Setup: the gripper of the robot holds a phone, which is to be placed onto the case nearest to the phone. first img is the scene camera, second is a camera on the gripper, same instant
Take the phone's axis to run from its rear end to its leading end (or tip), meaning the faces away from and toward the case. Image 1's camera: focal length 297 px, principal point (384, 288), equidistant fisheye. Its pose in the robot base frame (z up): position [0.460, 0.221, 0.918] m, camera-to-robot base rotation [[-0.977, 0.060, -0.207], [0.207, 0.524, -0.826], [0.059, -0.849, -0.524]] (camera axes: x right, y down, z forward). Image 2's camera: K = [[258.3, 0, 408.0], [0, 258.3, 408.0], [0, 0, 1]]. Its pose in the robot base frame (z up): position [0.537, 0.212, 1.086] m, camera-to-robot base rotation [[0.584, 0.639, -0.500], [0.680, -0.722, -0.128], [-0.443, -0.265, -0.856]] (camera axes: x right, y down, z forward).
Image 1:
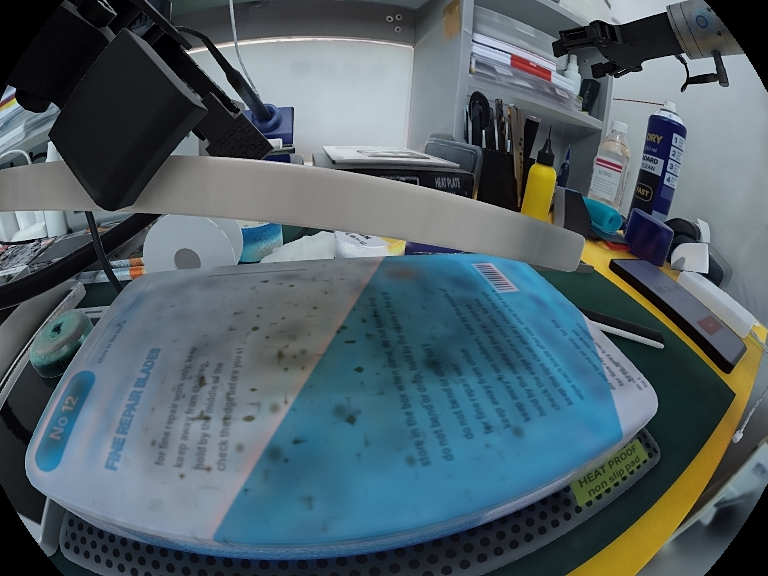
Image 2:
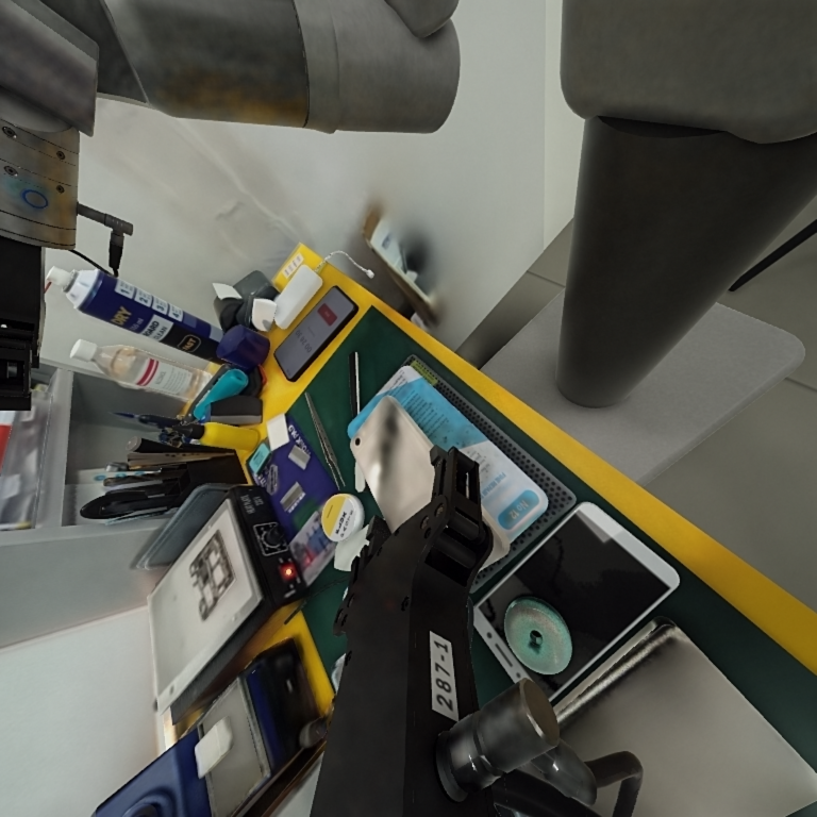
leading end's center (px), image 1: (258, 197)
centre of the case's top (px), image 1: (336, 340)
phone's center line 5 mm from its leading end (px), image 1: (260, 177)
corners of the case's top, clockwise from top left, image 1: (136, 272), (514, 252), (669, 403), (12, 475)
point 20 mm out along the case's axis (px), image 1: (334, 276)
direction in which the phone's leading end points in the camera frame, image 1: [-0.20, 0.92, 0.34]
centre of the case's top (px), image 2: (426, 458)
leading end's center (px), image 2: (412, 481)
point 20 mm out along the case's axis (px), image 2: (417, 455)
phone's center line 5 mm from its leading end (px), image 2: (408, 480)
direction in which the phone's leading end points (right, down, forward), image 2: [0.64, 0.25, 0.72]
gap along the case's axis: 37.1 mm
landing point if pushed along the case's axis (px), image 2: (430, 482)
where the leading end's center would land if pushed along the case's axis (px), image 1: (275, 319)
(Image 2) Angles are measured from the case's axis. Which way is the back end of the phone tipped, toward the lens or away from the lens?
Away from the lens
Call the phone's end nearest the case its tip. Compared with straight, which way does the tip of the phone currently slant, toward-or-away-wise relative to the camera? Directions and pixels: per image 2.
Toward the camera
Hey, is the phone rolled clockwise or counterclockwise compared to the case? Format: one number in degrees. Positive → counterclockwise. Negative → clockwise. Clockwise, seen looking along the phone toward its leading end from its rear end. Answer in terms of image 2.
0
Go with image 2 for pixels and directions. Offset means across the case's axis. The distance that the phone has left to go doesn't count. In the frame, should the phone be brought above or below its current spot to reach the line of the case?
Above
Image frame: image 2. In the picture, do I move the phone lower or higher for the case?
Move it higher in the picture.
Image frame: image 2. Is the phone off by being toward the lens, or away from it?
Toward the lens, 6.8 mm.
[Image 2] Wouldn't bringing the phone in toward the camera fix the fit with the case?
No
